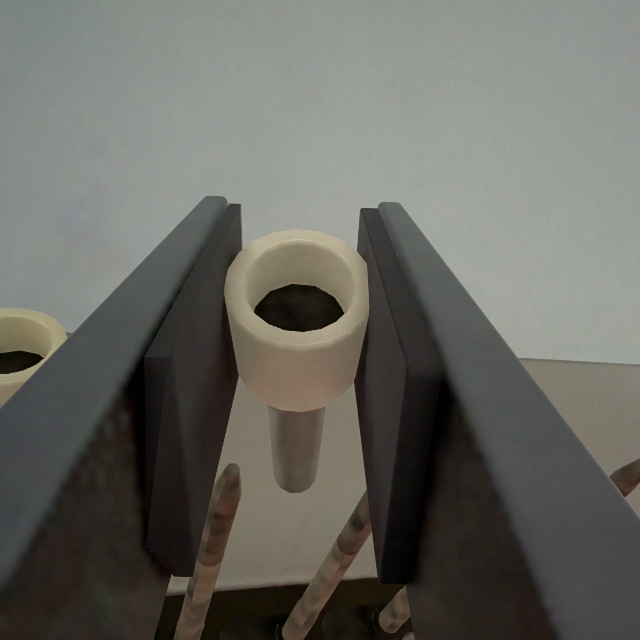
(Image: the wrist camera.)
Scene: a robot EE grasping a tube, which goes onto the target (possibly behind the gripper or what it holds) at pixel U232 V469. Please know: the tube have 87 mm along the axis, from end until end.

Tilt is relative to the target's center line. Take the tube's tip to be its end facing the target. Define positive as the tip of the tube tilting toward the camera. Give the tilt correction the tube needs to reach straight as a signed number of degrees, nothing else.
18
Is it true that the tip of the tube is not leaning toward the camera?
Yes
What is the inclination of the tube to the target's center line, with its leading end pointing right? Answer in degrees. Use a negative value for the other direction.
8
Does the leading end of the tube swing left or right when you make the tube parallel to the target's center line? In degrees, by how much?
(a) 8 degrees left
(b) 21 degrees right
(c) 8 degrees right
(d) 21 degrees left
a
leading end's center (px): [295, 471]
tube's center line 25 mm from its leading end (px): [296, 439]
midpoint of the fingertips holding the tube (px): [301, 280]
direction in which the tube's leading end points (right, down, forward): [-0.05, 0.55, 0.83]
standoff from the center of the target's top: 4.9 mm
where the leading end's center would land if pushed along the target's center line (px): [291, 480]
